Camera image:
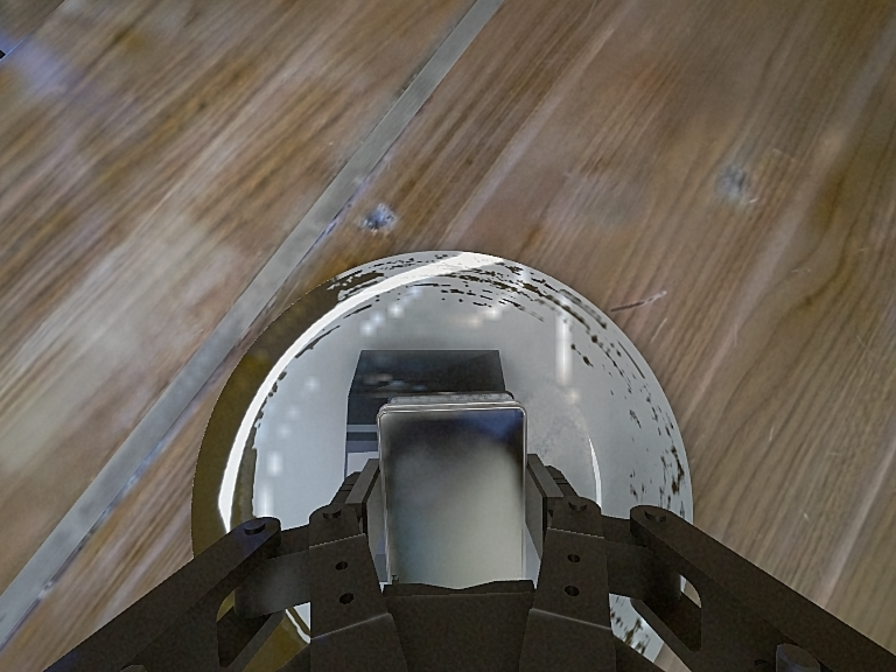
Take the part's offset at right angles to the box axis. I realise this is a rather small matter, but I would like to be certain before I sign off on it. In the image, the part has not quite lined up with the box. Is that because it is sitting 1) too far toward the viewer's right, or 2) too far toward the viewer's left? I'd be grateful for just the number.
1

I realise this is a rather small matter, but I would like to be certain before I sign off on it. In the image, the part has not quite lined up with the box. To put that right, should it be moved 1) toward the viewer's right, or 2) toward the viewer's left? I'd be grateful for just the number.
2

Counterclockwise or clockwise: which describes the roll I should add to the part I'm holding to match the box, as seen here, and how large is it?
Clockwise, 2°.

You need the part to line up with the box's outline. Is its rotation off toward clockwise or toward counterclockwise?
It's off toward counterclockwise.

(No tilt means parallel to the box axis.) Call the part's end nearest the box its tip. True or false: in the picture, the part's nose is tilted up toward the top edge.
True

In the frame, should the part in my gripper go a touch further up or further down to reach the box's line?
down
